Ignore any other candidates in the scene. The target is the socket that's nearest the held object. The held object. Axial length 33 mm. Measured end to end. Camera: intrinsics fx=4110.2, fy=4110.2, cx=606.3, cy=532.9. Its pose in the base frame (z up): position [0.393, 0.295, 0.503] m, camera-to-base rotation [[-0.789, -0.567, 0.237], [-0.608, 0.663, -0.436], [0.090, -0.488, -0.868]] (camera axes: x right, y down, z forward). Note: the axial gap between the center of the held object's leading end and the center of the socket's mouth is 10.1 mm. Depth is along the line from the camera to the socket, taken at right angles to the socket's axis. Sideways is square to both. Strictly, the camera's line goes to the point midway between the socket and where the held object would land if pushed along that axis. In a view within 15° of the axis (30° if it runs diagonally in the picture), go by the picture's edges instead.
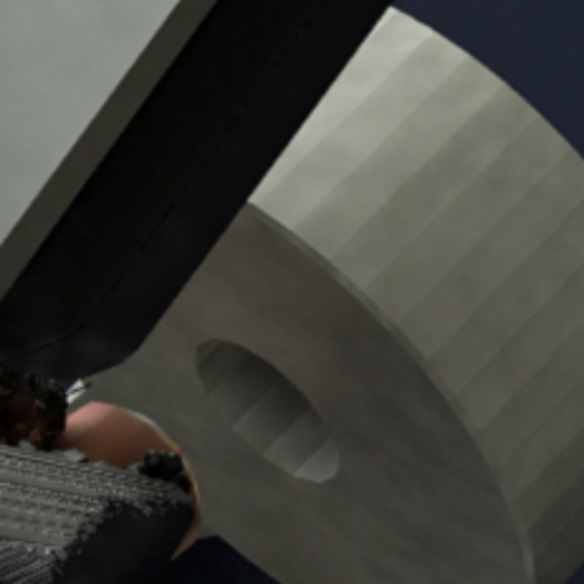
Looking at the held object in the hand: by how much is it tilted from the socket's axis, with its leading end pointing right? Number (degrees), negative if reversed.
6
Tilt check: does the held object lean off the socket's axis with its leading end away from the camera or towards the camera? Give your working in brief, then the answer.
If it were straight, the held object would be seen about 68° from end-on
It's seen about 59° from end-on
Its tail end leans 68 - 59 = 9° towards the camera, so its leading end points away from the camera
Answer: away
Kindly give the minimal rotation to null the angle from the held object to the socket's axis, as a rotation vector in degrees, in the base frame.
[-11, 0, 2]
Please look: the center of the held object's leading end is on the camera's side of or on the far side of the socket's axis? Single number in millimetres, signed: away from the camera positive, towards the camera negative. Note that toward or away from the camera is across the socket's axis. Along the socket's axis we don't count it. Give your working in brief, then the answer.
Leading end at (152, 462), socket at (266, 411)
Gap along the axis ≈ 10.1 mm
Pushed straight in, it lands at (223, 391)
Its miss has a component of 16.6 px away from the camera
Scale that way ≈ 4.32 px/mm
Offset = 16.6 / 4.32 = 3.8 mm
Answer: 3.8
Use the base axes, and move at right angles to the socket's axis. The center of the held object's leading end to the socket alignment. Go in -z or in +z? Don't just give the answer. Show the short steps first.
Move right ≈ 4.1 mm, along [-0.94, 0.00, -0.35]
Move away from the camera ≈ -3.9 mm, along [0.35, 0.00, -0.94]
z: 4.1 × -0.35 + -3.9 × -0.94 = 2.2 mm
Answer: +z
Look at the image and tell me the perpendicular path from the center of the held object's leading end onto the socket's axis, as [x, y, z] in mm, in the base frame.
[-5.2, 0.0, 2.2]
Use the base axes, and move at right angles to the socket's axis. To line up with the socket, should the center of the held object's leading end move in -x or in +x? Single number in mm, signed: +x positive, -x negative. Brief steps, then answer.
Move right ≈ 4.1 mm, along [-0.94, 0.00, -0.35]
Move away from the camera ≈ -3.9 mm, along [0.35, 0.00, -0.94]
x: 4.1 × -0.94 + -3.9 × 0.35 = -5.2 mm
Answer: -5.2
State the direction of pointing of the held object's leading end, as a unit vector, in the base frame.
[-0.04, -0.98, -0.18]
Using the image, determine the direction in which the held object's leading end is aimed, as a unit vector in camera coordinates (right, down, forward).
[0.61, -0.54, 0.58]
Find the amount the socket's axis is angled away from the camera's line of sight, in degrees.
66°
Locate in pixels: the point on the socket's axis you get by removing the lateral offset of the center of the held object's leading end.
(195, 482)
